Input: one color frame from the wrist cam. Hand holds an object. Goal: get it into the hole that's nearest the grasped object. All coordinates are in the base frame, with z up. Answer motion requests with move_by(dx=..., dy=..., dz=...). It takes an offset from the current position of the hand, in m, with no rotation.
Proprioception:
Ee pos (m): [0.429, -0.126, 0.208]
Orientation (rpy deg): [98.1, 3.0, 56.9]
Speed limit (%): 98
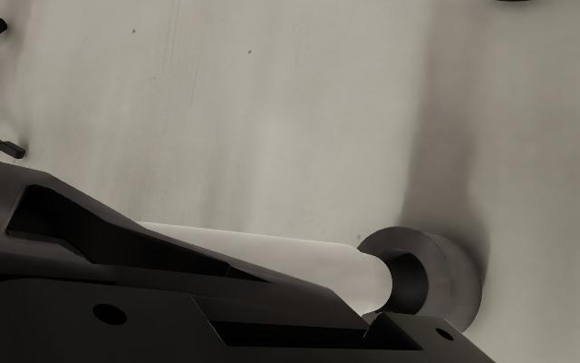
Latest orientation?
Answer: [98.1, 3.0, 56.9]
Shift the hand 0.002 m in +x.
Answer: move_by(dx=0.002, dy=0.000, dz=0.000)
